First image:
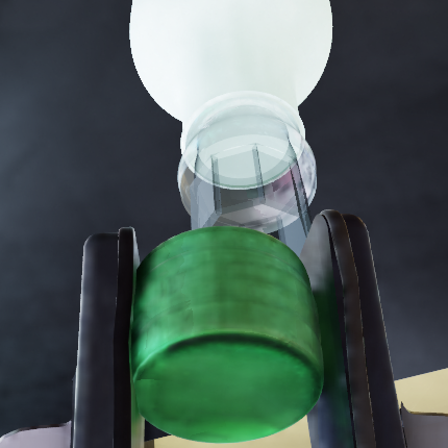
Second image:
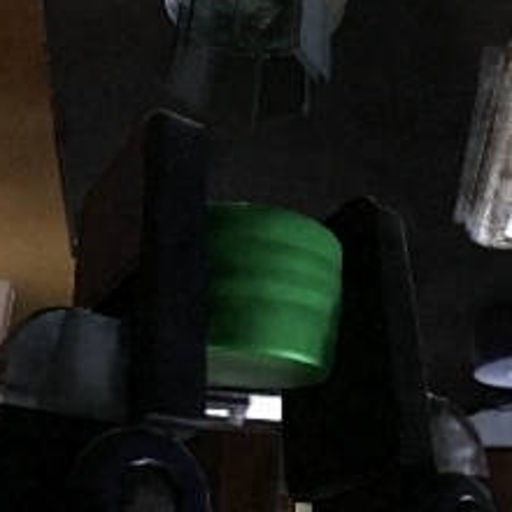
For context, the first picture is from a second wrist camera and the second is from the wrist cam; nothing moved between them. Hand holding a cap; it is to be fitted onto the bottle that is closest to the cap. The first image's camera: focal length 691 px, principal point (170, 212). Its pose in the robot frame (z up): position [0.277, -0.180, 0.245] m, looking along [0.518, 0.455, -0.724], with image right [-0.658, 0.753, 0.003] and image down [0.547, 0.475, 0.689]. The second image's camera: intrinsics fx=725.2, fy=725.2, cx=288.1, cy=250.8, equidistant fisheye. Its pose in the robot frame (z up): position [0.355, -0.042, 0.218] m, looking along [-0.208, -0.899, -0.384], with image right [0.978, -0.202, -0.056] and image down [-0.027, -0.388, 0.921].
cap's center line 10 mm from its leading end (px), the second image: (237, 313)
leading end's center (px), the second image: (244, 239)
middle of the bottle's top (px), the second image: (245, 83)
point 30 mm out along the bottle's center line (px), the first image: (274, 402)
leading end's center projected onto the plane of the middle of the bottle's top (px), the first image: (213, 207)
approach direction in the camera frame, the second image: [0.06, -0.92, 0.38]
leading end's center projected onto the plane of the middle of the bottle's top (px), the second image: (254, 130)
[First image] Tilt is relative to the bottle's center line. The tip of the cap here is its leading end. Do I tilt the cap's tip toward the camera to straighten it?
Yes.
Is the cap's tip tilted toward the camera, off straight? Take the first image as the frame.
No.
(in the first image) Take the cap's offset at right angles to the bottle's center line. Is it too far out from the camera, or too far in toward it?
Too far in toward the camera, 9 mm.
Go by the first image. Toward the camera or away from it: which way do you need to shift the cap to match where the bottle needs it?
Away
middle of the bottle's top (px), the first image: (254, 244)
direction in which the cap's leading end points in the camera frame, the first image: [0.00, -0.66, 0.75]
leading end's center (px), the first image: (218, 288)
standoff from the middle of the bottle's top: 17 mm
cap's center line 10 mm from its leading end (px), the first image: (222, 344)
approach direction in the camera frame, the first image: [0.00, -0.69, 0.72]
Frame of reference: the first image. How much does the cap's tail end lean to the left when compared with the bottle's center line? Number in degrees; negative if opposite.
0
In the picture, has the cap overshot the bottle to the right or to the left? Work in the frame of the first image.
It has overshot to the left.
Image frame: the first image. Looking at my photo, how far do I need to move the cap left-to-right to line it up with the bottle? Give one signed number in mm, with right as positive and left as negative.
+6 mm
